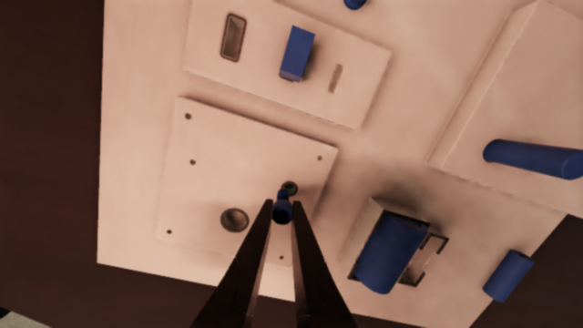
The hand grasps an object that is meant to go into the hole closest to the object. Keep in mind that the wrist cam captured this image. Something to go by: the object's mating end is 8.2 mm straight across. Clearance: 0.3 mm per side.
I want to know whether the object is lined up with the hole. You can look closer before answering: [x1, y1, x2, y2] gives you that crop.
[210, 140, 310, 240]
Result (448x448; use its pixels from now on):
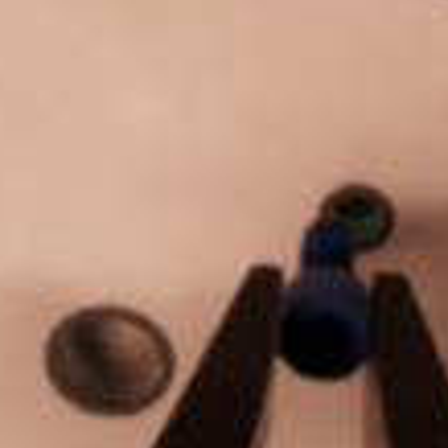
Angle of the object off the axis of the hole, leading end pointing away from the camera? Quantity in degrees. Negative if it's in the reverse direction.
0
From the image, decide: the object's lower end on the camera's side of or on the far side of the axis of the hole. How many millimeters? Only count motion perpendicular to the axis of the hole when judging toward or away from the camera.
2 mm to the far side
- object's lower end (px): (326, 241)
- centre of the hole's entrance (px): (355, 220)
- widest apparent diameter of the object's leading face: 51 px
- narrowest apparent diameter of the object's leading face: 46 px
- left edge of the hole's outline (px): (328, 221)
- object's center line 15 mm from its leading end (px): (326, 289)
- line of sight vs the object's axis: 26°
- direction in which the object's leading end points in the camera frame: [-0.04, -0.29, 0.96]
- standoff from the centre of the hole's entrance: 3 mm
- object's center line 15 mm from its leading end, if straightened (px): (326, 289)
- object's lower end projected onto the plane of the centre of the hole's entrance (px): (326, 234)
